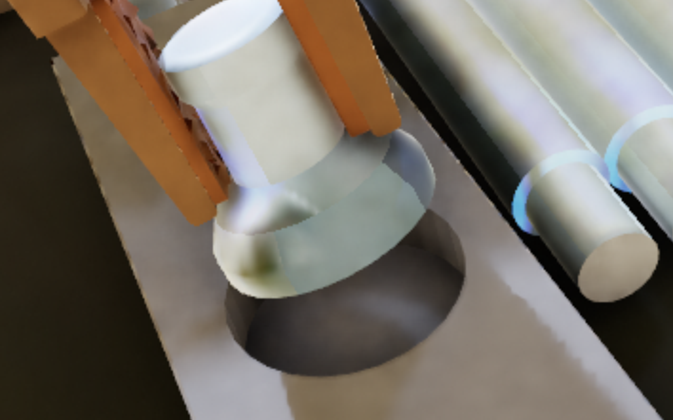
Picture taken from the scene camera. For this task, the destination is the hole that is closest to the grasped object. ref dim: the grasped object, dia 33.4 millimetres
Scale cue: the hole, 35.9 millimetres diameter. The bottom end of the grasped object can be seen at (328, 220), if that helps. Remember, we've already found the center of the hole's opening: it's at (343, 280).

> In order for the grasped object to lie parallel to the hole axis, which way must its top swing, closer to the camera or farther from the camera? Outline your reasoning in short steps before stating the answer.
If it were straight, the grasped object would be seen about 49° from end-on
It's seen about 62° from end-on
Its top leans 62 - 49 = 13° farther from the camera, so its bottom points closer to the camera
Final answer: Closer
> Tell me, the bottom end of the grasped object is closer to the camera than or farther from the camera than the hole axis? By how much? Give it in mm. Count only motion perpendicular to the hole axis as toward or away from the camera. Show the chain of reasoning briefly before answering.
Bottom at (328, 220), hole at (343, 280)
Gap along the axis ≈ 7.7 mm
Pushed straight in, it lands at (341, 257)
Its miss has a component of 22.2 px farther from the camera
Scale that way ≈ 4.67 px/mm
Offset = 22.2 / 4.67 = 4.8 mm
Final answer: Farther, 4.8 mm
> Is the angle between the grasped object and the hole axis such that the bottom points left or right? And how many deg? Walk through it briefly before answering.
Bottom at (328, 220)
30 mm back along its center line: (232, 48)
If it were straight, that would be at (273, 56)
The difference has a component of 37.4 px left
At about 7.54 px/mm, that's 37.4 / 7.54 = 5.0 mm
Its top leans asin(5.0 / 30) = 10° that way, so its bottom points right
Final answer: Right, 10°
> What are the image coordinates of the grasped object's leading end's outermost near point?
(343, 278)
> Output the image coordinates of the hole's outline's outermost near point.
(372, 368)
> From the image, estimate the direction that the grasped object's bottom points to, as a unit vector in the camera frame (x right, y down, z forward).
[0.44, 0.78, 0.45]
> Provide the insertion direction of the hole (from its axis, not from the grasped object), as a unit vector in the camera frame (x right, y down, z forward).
[0.25, 0.72, 0.64]
